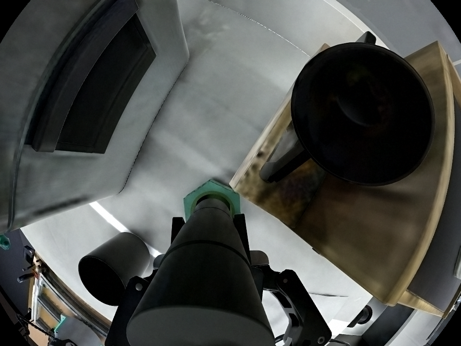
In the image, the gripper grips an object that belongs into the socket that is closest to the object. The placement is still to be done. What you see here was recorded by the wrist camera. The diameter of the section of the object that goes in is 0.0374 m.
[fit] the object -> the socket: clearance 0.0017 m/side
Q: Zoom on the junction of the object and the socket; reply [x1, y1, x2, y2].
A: [130, 150, 300, 320]
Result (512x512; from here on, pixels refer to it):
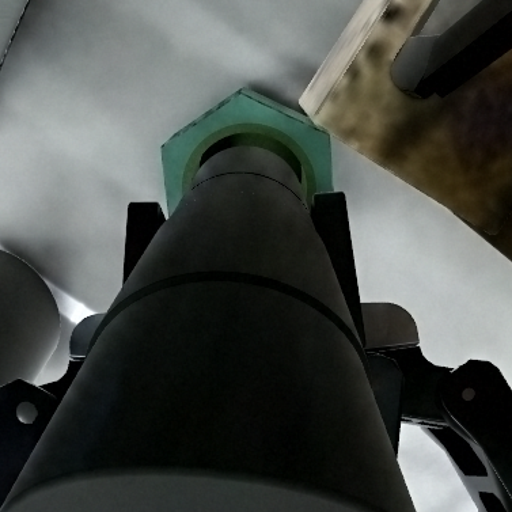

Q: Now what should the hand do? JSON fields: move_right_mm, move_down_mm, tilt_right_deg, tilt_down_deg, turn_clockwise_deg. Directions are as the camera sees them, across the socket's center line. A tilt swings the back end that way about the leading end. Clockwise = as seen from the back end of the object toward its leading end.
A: {"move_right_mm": 0.7, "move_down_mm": -0.9, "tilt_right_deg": 0, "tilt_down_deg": 2, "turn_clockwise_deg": 0}

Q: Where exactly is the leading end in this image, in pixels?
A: [246, 201]

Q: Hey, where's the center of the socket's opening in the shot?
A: [248, 189]

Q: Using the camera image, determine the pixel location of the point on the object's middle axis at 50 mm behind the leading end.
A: [241, 249]

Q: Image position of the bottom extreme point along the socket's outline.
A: [250, 244]

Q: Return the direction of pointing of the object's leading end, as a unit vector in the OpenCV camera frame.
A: [-0.08, 0.00, 1.00]

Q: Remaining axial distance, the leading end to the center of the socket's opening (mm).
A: Unclear when looking along the axis: probably 0 to 19 mm. A side view would help.

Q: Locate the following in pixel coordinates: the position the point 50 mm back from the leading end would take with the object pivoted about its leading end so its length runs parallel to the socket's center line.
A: [241, 255]

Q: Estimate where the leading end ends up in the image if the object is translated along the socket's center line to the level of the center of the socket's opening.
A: [247, 192]

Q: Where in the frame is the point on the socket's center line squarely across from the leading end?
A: [248, 198]
